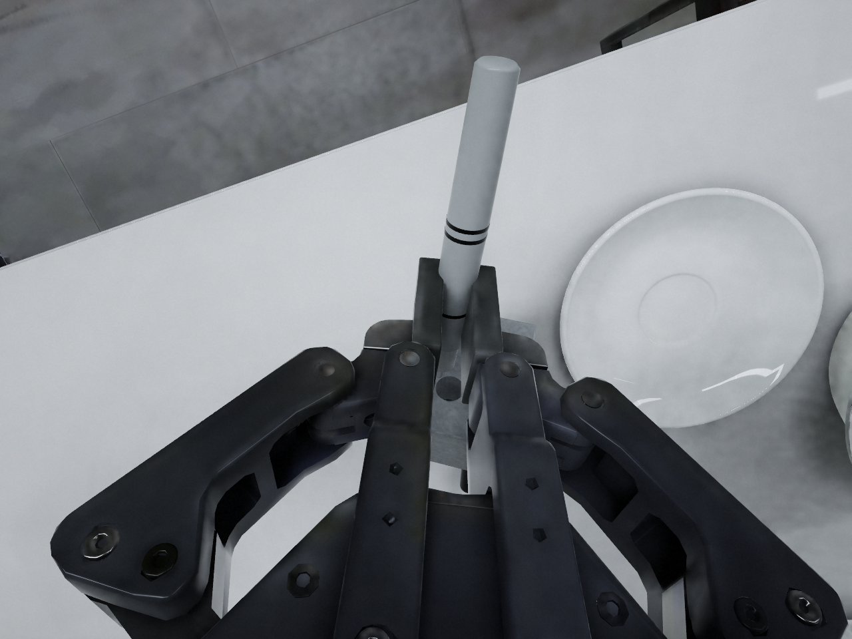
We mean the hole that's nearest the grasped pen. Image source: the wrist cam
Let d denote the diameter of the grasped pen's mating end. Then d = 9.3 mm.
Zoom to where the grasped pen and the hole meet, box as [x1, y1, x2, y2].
[370, 300, 510, 440]
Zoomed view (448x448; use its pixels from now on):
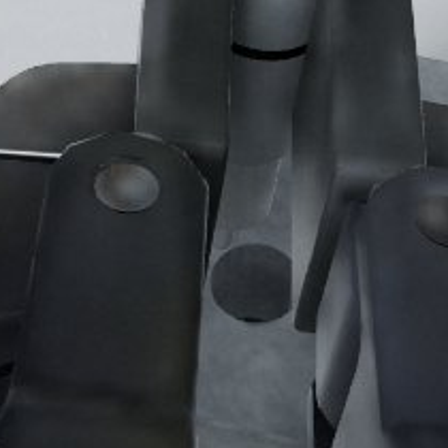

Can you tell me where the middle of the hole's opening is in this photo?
(255, 282)

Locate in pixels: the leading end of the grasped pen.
(219, 246)

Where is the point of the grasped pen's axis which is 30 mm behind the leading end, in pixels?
(254, 40)

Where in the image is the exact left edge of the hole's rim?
(209, 278)

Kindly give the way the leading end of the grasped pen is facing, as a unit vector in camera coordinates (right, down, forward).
[-0.10, 0.74, 0.66]

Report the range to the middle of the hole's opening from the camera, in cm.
17.6 cm

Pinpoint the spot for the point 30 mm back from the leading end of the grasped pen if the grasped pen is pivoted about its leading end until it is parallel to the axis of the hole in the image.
(229, 79)

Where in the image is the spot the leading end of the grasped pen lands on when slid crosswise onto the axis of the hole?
(258, 254)

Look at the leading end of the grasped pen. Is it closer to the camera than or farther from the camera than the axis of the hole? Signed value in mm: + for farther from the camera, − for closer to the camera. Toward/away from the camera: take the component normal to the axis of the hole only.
1

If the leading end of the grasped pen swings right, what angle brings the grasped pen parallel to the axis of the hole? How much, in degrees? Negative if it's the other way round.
4

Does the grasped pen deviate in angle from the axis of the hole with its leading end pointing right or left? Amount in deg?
left, 4°

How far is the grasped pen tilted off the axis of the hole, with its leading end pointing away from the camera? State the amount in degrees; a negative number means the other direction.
-10

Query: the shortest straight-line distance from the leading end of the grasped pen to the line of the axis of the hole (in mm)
4 mm
